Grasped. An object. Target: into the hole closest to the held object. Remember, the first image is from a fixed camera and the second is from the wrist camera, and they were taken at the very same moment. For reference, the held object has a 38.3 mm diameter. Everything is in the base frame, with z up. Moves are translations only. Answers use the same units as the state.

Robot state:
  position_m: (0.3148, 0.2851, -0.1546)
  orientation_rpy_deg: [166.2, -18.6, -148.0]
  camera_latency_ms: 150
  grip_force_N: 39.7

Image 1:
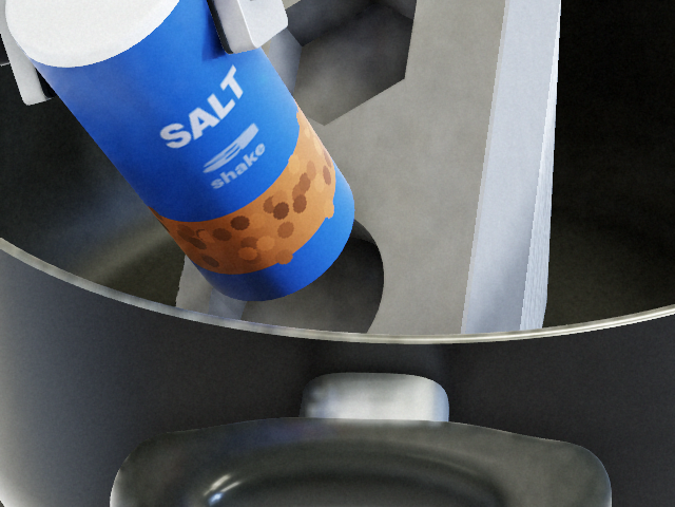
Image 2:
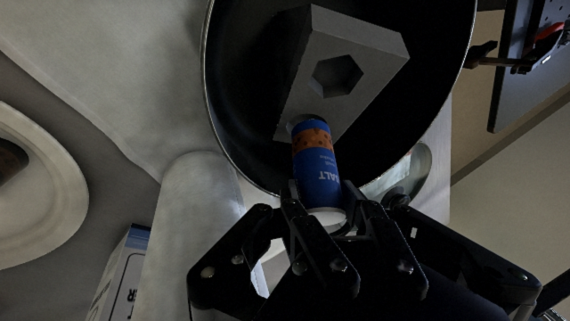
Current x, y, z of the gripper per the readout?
(0.3148, 0.2851, -0.1546)
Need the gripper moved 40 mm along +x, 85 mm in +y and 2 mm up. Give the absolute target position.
(0.3548, 0.3701, -0.1526)
